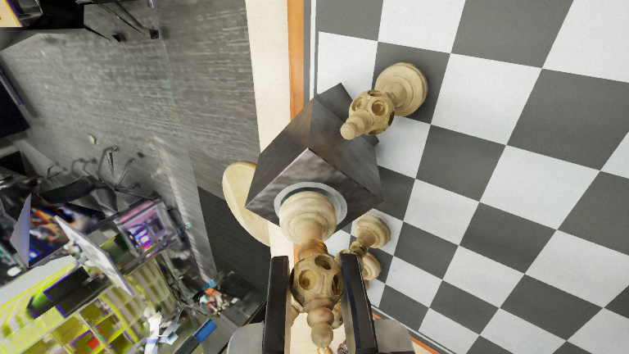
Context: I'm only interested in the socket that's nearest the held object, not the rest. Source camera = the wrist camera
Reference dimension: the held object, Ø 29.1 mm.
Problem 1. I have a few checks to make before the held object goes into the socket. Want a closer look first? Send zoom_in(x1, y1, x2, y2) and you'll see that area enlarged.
zoom_in(160, 104, 410, 354)
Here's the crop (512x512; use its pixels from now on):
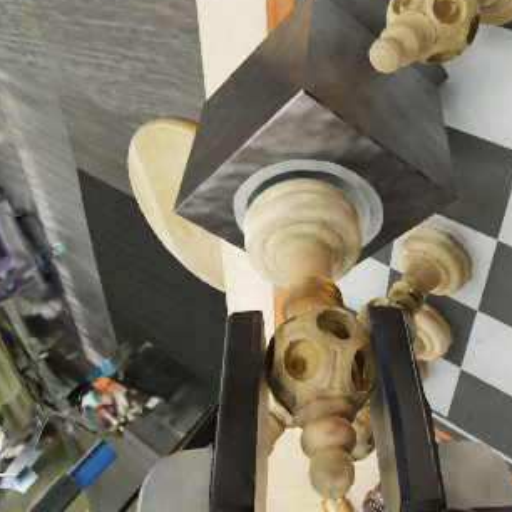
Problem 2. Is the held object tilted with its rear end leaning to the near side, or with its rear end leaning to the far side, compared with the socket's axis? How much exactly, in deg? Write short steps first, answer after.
If it were straight, the held object would be seen about 49° from end-on
It's seen about 39° from end-on
Its rear end leans 49 - 39 = 10° to the near side, so its leading end points to the far side
Answer: 10° to the near side
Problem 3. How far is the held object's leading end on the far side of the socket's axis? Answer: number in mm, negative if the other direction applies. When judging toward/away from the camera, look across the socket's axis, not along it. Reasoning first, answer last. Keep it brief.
Leading end at (301, 222), socket at (308, 214)
Gap along the axis ≈ 6.2 mm
Pushed straight in, it lands at (302, 204)
Its miss has a component of 10.2 px to the near side
Scale that way ≈ 2.57 px/mm
Offset = 10.2 / 2.57 = 4.0 mm
Answer: -4.0
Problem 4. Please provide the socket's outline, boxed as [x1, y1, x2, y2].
[246, 169, 369, 253]
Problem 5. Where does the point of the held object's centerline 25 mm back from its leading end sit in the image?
(308, 294)
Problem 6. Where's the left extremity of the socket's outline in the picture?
(245, 210)
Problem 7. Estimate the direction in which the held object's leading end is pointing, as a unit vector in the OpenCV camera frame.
[-0.09, -0.53, 0.84]
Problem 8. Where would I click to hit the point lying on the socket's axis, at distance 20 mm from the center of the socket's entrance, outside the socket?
(303, 276)
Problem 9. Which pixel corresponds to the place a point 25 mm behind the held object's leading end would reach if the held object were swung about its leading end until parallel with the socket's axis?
(294, 306)
